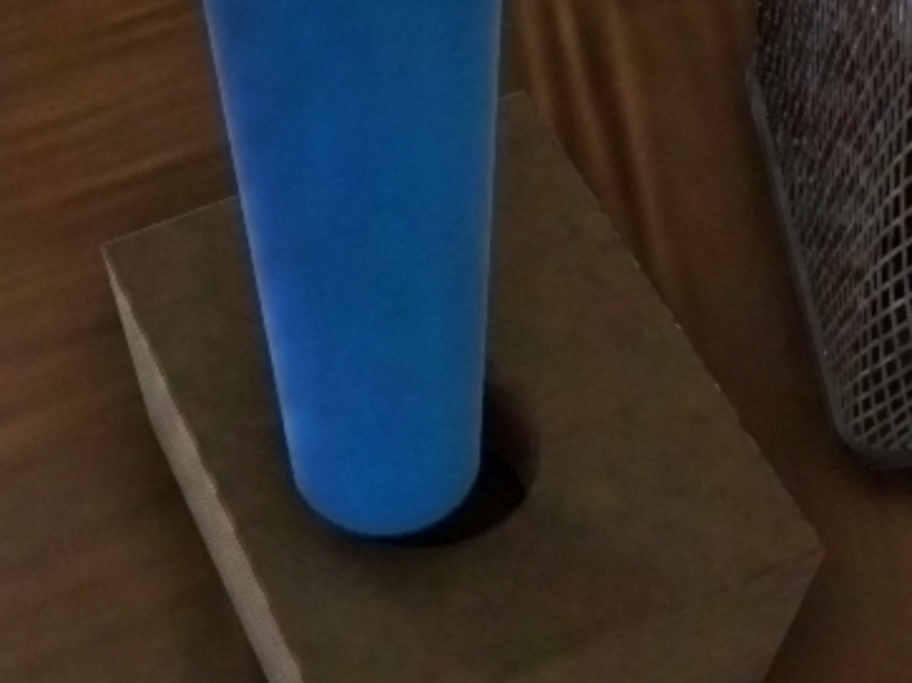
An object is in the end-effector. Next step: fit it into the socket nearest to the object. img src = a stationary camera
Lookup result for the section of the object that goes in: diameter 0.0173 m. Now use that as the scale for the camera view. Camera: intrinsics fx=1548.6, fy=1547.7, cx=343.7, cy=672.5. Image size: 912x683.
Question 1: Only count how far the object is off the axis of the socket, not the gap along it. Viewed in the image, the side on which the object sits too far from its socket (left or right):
Left

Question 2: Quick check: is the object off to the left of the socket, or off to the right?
It's off to the left.

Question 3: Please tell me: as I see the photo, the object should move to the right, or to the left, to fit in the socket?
To the right

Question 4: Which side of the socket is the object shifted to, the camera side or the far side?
The camera side, 4.1 mm.

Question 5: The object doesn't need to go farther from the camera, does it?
Yes, it does.

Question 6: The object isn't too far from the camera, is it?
No, it isn't.
